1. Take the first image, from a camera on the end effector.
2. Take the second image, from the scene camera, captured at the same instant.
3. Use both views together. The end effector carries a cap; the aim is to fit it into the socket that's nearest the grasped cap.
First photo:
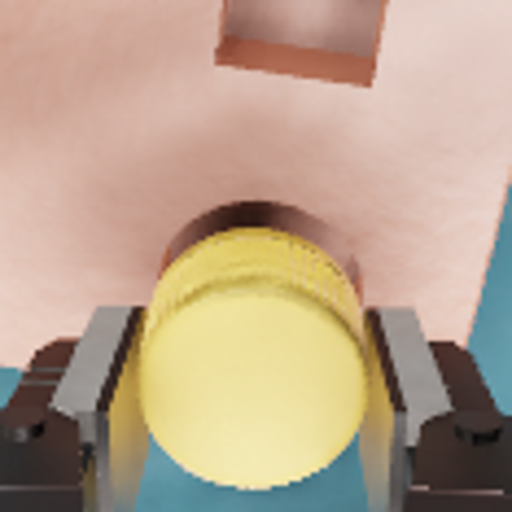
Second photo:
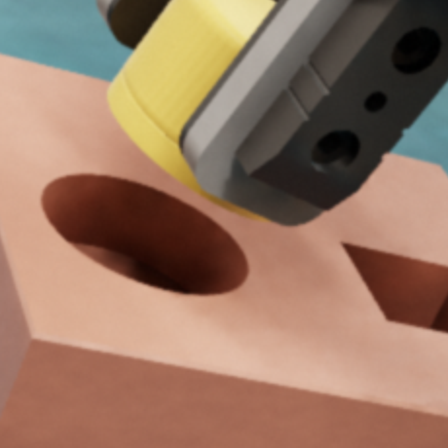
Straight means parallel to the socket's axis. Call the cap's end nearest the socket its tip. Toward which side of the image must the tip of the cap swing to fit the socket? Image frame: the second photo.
Right
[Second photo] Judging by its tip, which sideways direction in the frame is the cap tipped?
Left
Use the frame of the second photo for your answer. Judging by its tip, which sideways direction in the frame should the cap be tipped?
Right
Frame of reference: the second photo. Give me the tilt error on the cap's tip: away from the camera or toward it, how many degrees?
Toward the camera, 3°
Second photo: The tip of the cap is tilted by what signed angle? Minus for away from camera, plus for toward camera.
+3°
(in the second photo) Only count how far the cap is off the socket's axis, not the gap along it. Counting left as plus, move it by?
2 mm
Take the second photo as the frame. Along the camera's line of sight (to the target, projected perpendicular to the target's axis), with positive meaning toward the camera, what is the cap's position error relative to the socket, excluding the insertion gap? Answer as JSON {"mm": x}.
{"mm": -1}
